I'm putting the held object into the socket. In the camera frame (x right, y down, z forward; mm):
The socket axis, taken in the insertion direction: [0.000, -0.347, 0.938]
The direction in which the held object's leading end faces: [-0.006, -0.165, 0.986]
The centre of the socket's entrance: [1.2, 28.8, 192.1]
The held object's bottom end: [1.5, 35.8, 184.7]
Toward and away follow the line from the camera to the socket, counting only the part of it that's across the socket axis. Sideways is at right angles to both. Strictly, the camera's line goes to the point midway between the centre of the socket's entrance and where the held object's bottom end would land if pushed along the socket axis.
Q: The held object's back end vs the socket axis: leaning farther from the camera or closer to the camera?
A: Closer

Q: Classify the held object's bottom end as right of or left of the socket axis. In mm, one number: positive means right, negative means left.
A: 0

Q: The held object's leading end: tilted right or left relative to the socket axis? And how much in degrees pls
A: 0°

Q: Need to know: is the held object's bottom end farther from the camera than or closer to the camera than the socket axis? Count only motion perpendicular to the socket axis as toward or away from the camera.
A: Farther
